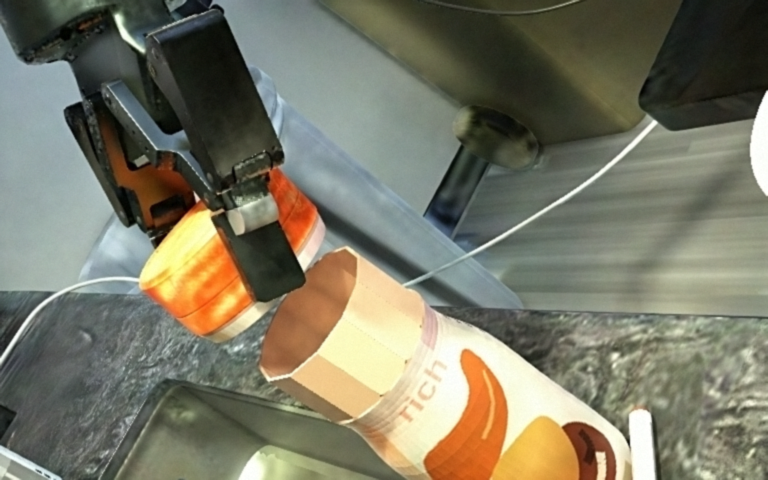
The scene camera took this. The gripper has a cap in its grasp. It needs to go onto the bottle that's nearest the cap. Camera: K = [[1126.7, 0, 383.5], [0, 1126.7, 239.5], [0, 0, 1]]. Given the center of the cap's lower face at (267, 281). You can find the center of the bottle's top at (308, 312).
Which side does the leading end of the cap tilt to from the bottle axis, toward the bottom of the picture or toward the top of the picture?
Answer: Down

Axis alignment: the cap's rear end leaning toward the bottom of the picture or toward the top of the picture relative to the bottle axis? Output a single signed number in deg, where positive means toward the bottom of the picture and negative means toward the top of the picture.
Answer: -9

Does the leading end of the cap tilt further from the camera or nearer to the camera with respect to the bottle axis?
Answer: Nearer

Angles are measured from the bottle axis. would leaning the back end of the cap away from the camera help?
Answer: no

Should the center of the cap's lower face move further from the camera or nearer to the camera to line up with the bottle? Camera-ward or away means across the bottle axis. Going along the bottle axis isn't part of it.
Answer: Nearer
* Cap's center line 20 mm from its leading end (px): (232, 248)
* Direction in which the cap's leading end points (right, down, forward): [0.68, 0.67, 0.29]
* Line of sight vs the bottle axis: 67°
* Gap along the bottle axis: 0.0199 m
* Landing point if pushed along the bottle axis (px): (305, 306)
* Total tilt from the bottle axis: 11°
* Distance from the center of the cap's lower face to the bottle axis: 0.0066 m
